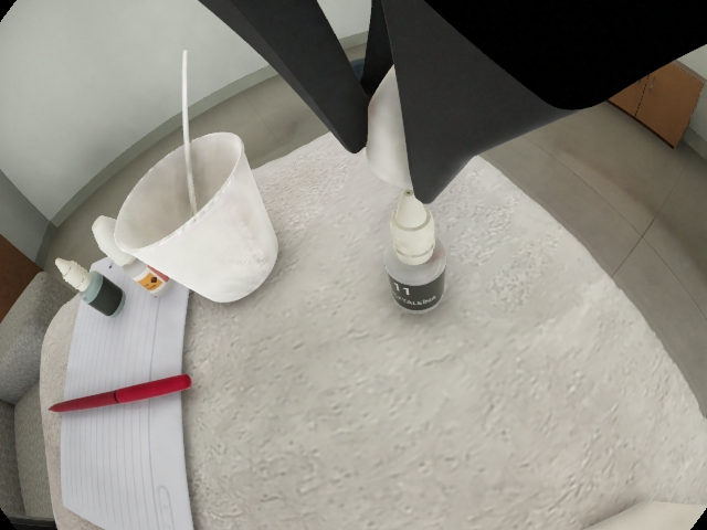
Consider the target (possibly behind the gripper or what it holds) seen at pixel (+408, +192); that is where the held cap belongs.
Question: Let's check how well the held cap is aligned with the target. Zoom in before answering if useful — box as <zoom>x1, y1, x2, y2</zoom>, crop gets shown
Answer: <zoom>340, 100, 470, 230</zoom>
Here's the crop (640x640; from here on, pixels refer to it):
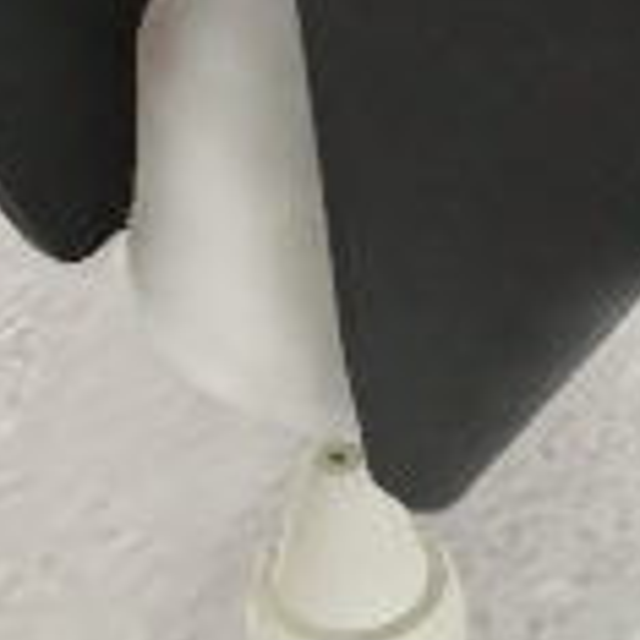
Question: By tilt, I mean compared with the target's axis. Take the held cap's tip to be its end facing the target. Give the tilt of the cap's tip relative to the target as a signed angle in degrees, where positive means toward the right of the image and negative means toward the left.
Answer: -10°
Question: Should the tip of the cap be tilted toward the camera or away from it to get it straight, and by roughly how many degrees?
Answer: Toward the camera, 11°
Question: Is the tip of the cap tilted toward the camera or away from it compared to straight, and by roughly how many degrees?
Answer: Away from the camera, 11°
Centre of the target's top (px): (339, 457)
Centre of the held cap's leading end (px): (326, 280)
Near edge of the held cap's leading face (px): (334, 438)
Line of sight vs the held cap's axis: 43°
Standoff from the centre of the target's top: 12.5 mm
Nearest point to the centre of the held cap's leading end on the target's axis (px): (323, 276)
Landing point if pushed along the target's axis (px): (342, 461)
